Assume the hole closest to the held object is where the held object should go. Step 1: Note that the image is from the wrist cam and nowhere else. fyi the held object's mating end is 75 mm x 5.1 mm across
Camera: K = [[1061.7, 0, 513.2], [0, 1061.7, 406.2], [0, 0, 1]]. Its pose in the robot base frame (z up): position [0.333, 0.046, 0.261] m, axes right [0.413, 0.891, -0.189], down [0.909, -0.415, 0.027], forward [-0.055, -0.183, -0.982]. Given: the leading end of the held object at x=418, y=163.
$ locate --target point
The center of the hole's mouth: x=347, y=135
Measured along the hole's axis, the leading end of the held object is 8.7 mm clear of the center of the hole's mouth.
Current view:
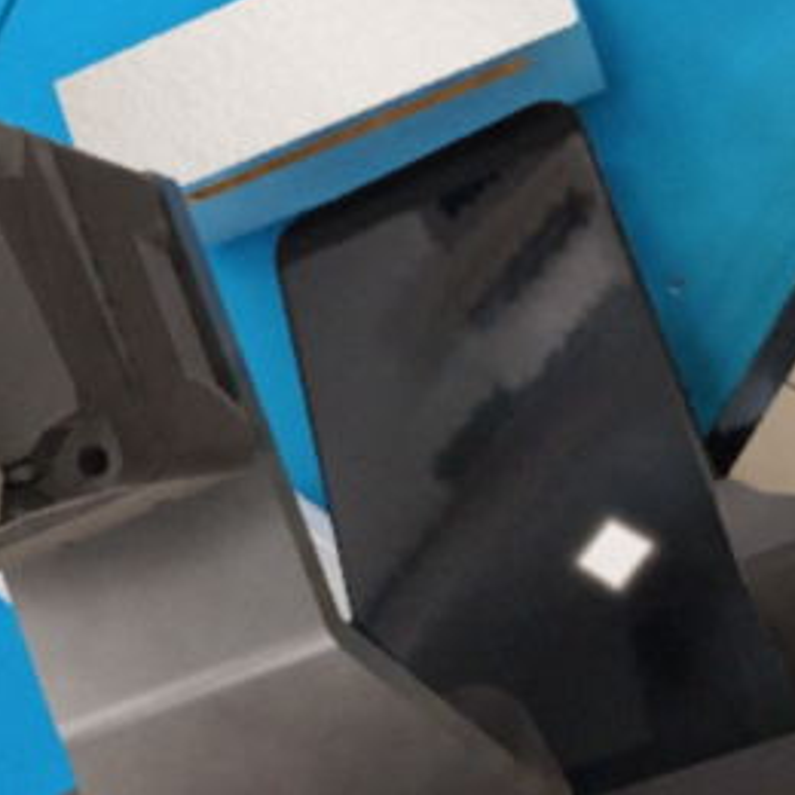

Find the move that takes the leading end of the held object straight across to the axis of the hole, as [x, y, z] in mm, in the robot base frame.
[-1.1, -10.7, 9.4]
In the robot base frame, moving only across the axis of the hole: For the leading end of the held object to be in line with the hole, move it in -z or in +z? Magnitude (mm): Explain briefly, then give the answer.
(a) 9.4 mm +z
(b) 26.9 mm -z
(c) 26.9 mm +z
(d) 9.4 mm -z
Move right ≈ -12.6 mm, along [0.10, 0.97, -0.23]
Move away from the camera ≈ -6.7 mm, along [-0.02, -0.22, -0.97]
z: -12.6 × -0.23 + -6.7 × -0.97 = 9.4 mm
So: a
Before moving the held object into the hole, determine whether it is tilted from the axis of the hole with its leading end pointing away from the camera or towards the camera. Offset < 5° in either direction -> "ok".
Away
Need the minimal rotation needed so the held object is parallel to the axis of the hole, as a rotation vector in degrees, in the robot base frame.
[2, 21, -2]
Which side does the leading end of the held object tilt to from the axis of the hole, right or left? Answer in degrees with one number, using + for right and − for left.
3
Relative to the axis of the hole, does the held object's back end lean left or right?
Left
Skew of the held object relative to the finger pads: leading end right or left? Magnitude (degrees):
Right, 1°
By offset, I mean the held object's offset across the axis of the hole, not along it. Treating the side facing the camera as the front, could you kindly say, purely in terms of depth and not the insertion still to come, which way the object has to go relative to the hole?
Toward the front
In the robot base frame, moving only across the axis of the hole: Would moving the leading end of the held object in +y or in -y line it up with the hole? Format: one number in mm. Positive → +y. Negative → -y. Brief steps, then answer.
Move right ≈ -12.6 mm, along [0.10, 0.97, -0.23]
Move away from the camera ≈ -6.7 mm, along [-0.02, -0.22, -0.97]
y: -12.6 × 0.97 + -6.7 × -0.22 = -10.7 mm
So: -10.7
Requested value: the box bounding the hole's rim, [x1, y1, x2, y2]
[188, 62, 516, 200]
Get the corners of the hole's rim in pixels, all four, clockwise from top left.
x=188, y=195, x=510, y=62, x=516, y=71, x=202, y=200
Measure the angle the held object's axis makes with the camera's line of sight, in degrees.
53°
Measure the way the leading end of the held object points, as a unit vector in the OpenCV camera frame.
[-0.26, -0.88, 0.39]
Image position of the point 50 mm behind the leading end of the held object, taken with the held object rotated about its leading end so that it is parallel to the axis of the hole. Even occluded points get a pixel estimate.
x=490, y=378
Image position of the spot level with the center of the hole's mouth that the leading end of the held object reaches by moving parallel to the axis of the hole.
x=405, y=126
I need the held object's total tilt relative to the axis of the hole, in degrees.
21°
